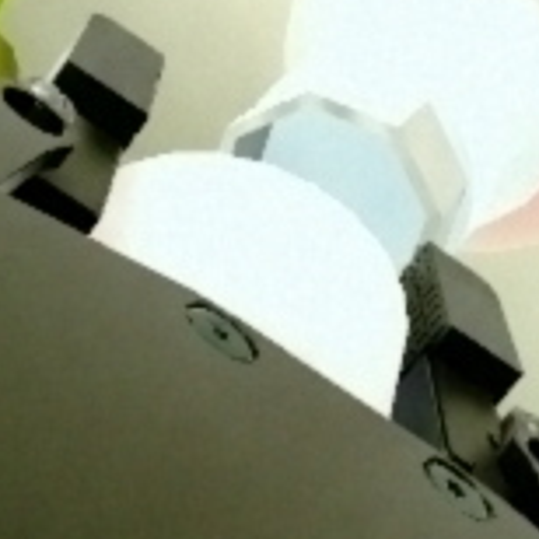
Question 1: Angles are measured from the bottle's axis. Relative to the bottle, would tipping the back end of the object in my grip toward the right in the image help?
No
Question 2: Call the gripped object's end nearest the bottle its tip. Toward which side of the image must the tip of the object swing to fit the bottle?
Right
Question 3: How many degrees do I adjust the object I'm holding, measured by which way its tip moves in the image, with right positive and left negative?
4.8°
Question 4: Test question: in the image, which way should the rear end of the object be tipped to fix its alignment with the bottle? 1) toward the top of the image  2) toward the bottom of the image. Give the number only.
1
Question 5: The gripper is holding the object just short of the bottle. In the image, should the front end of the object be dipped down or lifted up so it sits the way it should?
down
